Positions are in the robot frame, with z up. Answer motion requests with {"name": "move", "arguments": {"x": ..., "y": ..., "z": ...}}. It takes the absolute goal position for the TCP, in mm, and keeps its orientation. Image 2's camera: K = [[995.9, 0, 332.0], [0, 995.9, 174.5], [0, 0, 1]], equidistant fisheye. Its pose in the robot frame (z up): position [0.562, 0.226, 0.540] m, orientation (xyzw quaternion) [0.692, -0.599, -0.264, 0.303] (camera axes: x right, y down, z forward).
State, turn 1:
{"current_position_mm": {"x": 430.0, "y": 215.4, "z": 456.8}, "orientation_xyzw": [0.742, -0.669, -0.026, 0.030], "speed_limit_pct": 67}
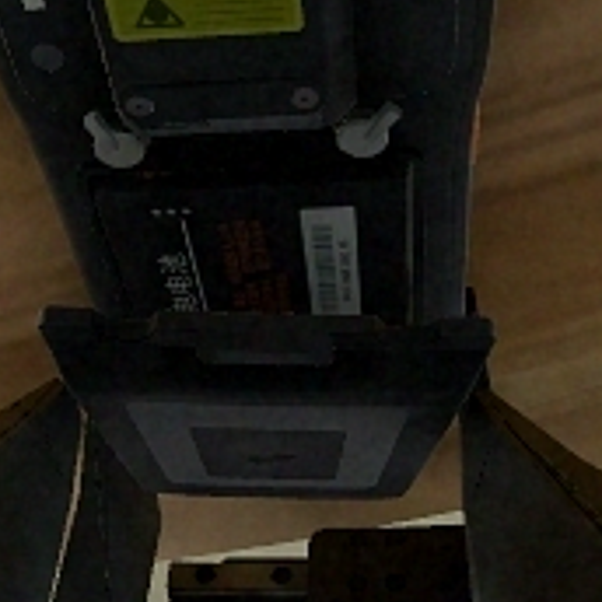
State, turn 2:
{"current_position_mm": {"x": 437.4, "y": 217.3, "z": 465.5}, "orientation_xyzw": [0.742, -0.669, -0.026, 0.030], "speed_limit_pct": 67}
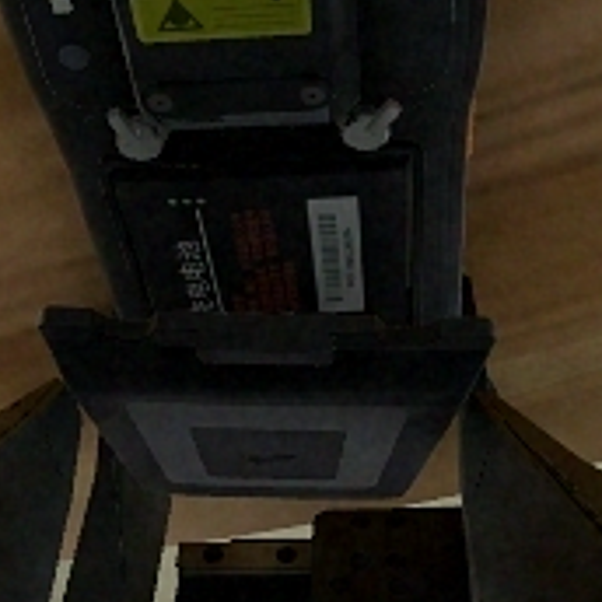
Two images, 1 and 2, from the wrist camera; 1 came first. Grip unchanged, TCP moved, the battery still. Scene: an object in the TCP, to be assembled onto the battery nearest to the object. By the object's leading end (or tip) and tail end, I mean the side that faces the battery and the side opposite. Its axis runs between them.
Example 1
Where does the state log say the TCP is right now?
{"x": 437.4, "y": 217.3, "z": 465.5}

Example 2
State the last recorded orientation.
[0.742, -0.669, -0.026, 0.030]

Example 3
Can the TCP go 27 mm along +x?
{"name": "move", "arguments": {"x": 464.4, "y": 217.3, "z": 465.5}}

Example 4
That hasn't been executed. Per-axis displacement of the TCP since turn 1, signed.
{"x": 7.4, "y": 1.9, "z": 8.7}
